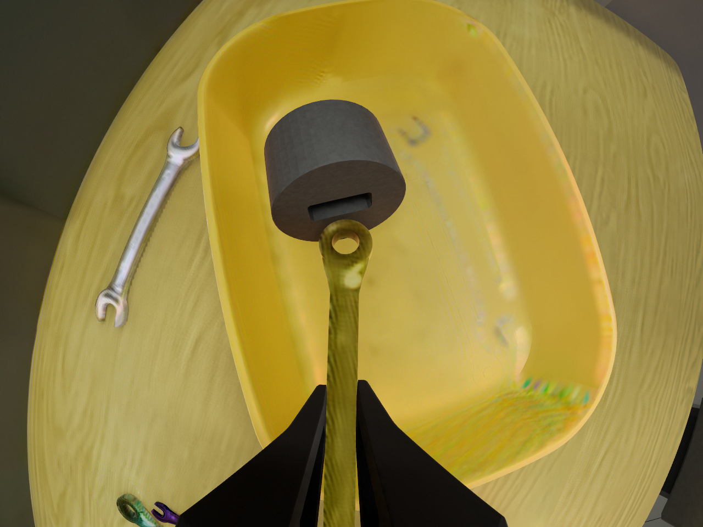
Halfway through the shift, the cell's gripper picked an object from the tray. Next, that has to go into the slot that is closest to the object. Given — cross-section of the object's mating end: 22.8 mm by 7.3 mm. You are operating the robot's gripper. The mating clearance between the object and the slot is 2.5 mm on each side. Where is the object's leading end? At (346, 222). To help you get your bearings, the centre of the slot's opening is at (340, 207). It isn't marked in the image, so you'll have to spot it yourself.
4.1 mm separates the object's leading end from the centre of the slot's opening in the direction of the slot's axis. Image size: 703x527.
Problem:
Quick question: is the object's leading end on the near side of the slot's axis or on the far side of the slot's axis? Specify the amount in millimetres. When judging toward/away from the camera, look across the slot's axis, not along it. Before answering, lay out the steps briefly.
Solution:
Leading end at (346, 222), slot at (340, 207)
Gap along the axis ≈ 4.1 mm
Pushed straight in, it lands at (344, 214)
Its miss has a component of 8.5 px to the far side
Scale that way ≈ 1.23 px/mm
Offset = 8.5 / 1.23 = 6.9 mm
Final answer: far side, 6.9 mm

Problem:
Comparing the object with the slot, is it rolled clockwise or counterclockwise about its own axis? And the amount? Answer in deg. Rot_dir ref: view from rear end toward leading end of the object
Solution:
clockwise, 2°

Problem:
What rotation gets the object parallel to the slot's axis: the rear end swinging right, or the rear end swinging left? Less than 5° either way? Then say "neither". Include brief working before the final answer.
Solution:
Leading end at (346, 222)
50 mm back along its center line: (343, 335)
If it were straight, that would be at (376, 331)
The difference has a component of 32.3 px left
At about 2.6 px/mm, that's 32.3 / 2.6 = 12.4 mm
Its rear end leans asin(12.4 / 50) = 14° that way, so its leading end points right
Final answer: right
